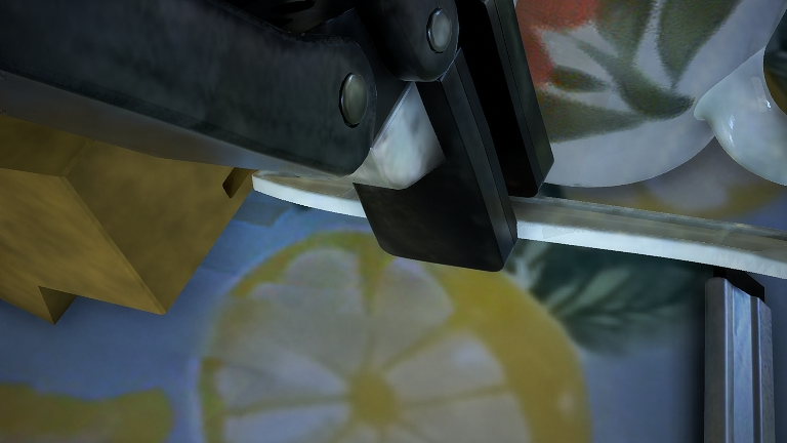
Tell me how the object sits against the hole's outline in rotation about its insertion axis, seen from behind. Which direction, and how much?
Clockwise, 25.5 degrees
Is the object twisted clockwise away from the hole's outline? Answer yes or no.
Yes
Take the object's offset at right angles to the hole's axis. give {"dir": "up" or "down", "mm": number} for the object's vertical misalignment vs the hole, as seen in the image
{"dir": "down", "mm": 1.5}
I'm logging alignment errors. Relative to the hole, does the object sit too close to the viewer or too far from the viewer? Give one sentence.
It sits too far from the viewer.
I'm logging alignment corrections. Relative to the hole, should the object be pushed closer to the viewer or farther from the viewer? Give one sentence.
It should be pushed closer to the viewer.
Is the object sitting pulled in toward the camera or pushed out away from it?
Pushed out away from the camera, 1.1 mm.
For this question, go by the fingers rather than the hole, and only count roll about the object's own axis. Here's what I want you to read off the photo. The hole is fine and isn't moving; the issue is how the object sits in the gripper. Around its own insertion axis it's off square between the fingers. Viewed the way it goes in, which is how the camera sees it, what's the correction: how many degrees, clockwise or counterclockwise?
25.1 degrees counterclockwise
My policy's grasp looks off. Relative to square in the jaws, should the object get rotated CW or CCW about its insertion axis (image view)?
CCW
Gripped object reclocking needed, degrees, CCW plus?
+25.1°
